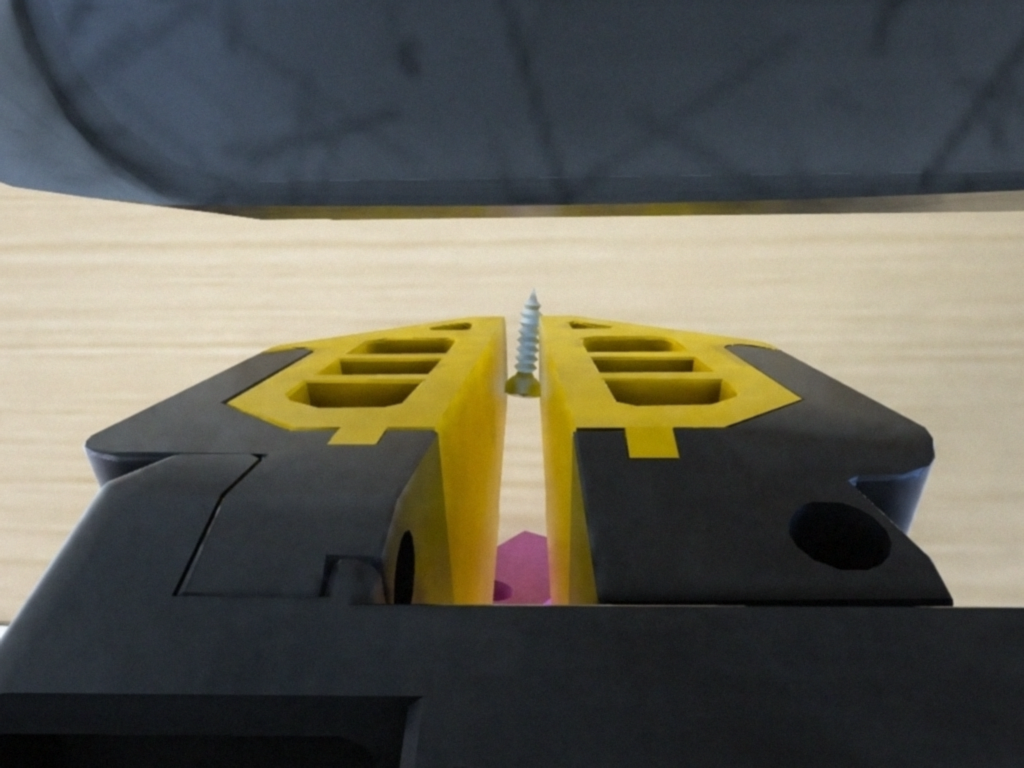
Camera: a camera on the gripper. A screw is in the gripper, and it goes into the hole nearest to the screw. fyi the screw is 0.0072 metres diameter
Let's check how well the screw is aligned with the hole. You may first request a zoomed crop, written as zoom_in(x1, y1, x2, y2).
zoom_in(340, 180, 840, 680)
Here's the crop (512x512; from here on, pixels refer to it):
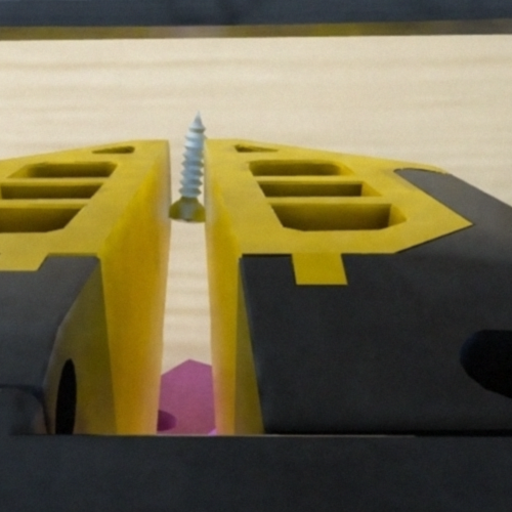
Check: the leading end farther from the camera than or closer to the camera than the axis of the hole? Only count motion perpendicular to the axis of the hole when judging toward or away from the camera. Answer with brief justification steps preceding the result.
Leading end at [186, 221], hole at [151, 419]
Gap along the axis ≈ 29.5 mm
Pushed straight in, it lands at [163, 407]
Its miss has a component of 13.2 px farther from the camera
Scale that way ≈ 2.71 px/mm
Offset = 13.2 / 2.71 = 4.9 mm
=> Farther
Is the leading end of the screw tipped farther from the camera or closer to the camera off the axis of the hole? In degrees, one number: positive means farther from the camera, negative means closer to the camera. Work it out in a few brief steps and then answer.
If it were straight, the screw would be seen about 80° from end-on
It's seen about 79° from end-on
Its rear end leans 80 - 79 = 1° closer to the camera, so its leading end points farther from the camera
=> +1
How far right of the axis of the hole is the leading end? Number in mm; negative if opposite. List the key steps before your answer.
Leading end at [186, 221], hole at [151, 419]
Gap along the axis ≈ 29.5 mm
Pushed straight in, it lands at [163, 407]
Its miss has a component of 10.1 px right
Scale that way ≈ 6.6 px/mm
Offset = 10.1 / 6.6 = 1.5 mm
=> +1.5
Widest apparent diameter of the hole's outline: 52 px
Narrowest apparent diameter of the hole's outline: 22 px
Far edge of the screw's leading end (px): [187, 216]
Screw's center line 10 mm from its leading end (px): [194, 154]
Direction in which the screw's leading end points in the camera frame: [-0.11, 0.98, 0.17]
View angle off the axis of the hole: 66°
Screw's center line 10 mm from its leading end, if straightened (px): [195, 154]
